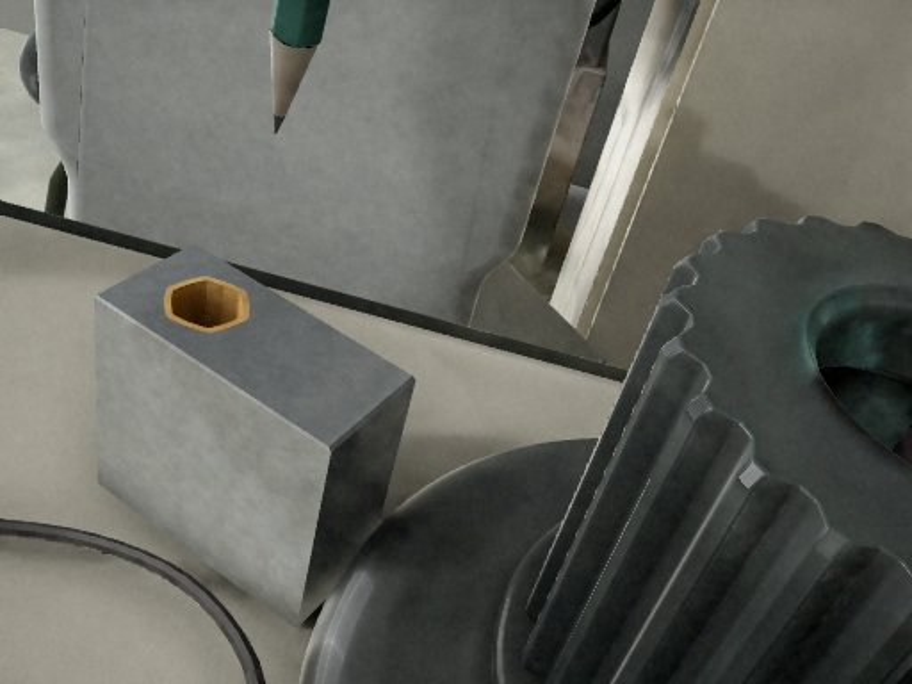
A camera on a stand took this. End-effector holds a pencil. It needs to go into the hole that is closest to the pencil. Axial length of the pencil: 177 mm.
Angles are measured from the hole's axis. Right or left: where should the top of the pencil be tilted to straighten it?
left
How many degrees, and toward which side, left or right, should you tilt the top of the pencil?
3.3 degrees, left
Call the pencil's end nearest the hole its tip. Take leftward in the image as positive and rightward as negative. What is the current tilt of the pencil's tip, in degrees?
3.3°
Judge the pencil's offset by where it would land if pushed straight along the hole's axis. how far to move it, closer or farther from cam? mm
closer, 2.2 mm
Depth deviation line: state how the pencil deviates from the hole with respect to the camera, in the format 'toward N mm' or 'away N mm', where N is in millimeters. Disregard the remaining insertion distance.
away 2.2 mm
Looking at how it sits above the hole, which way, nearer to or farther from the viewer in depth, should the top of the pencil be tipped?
Away from the viewer
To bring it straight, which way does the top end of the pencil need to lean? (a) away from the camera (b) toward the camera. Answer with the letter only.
a
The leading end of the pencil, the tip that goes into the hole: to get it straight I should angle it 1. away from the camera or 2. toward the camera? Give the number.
2
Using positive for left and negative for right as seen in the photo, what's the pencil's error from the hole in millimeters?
-8.1 mm
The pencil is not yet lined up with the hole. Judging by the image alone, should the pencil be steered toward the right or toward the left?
Toward the left
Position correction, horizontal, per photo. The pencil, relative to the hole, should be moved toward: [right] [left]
Left
